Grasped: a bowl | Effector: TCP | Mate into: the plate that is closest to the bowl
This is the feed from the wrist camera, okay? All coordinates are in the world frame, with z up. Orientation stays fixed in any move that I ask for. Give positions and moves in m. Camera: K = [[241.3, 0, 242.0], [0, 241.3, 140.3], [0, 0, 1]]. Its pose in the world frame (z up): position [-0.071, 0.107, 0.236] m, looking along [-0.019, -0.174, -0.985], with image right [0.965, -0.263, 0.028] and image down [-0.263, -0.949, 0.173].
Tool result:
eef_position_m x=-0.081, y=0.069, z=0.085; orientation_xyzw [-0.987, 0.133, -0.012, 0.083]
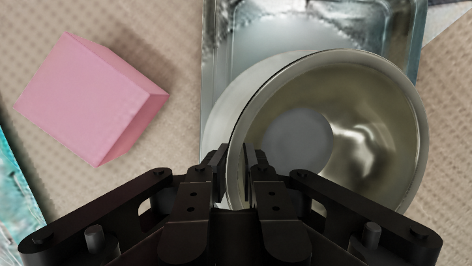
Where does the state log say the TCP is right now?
x=-0.081, y=0.069, z=0.085

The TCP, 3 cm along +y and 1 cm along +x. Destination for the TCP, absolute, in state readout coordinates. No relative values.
x=-0.071, y=0.099, z=0.085

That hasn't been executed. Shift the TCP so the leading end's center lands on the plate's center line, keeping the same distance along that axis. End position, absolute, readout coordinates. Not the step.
x=-0.074, y=0.053, z=0.085
